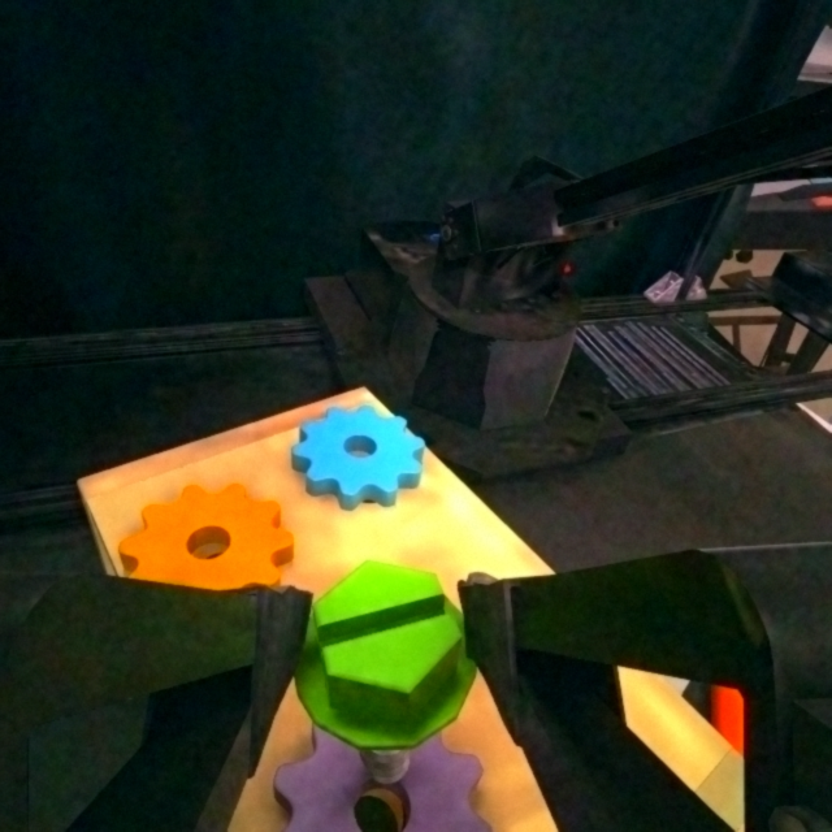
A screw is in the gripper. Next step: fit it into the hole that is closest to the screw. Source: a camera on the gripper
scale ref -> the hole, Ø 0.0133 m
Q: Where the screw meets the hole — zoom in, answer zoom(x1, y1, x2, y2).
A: zoom(280, 612, 500, 832)
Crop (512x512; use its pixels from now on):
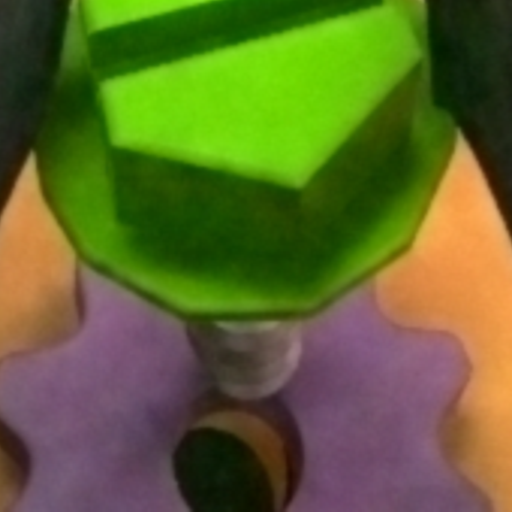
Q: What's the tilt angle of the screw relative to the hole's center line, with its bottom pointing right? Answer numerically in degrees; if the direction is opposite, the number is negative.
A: 5
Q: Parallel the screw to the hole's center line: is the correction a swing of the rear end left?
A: No
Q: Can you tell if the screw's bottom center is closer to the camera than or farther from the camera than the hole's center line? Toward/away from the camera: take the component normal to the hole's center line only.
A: Farther
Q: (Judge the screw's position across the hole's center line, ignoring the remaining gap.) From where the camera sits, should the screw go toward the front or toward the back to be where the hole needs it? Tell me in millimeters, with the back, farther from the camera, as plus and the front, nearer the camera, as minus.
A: -8.2 mm
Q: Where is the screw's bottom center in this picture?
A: (248, 341)
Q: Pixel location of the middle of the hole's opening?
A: (238, 453)
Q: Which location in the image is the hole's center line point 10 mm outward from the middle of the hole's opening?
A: (247, 417)
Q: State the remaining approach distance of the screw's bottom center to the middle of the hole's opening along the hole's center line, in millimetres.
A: 5.7 mm
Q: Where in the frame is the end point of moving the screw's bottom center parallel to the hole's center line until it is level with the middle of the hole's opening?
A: (243, 363)
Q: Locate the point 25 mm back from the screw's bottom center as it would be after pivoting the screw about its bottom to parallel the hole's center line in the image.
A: (275, 231)
